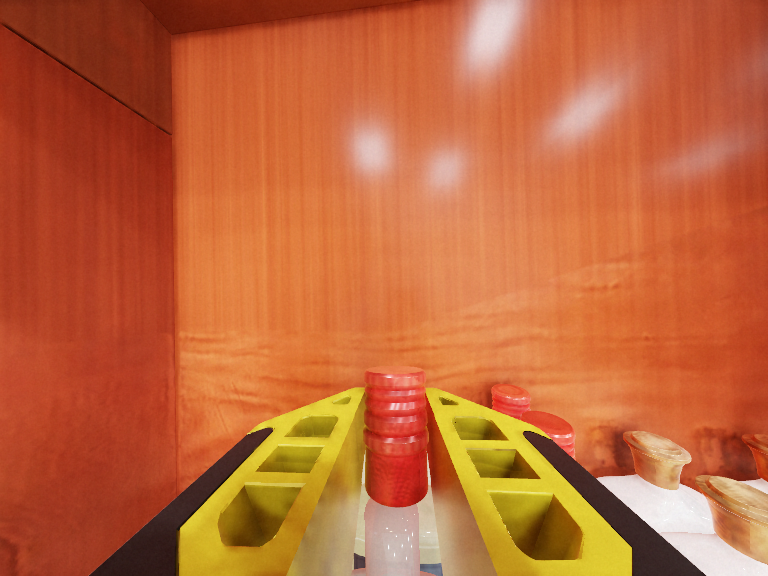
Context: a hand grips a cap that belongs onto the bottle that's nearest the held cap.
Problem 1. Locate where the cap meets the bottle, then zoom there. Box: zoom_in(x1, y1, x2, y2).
zoom_in(230, 256, 550, 576)
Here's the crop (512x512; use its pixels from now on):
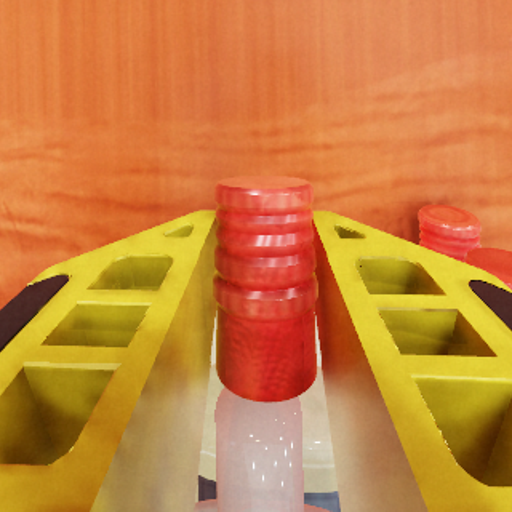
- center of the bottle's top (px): x=258, y=408
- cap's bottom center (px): x=266, y=367
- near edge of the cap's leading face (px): x=268, y=406
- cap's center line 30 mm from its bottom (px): x=264, y=212
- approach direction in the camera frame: [0.02, 1.00, -0.01]
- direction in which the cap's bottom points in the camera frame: [0.01, 0.98, -0.21]
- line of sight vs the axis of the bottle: 46°
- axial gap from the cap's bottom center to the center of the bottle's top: 0.011 m
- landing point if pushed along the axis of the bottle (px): x=267, y=420
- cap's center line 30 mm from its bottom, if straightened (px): x=262, y=221

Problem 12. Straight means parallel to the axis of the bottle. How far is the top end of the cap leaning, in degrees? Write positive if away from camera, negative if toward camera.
+12°

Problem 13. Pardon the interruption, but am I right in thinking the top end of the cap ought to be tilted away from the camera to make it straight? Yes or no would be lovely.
No

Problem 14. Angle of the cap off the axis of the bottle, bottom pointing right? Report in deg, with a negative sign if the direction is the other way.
-1

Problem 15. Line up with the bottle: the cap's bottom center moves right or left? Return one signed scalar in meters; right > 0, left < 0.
-0.002

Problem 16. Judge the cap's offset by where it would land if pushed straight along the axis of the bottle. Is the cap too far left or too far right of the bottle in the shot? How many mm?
Right, 2 mm

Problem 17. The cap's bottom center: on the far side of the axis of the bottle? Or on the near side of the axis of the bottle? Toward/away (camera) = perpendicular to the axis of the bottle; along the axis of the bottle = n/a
near side

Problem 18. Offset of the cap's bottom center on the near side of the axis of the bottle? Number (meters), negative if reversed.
0.003
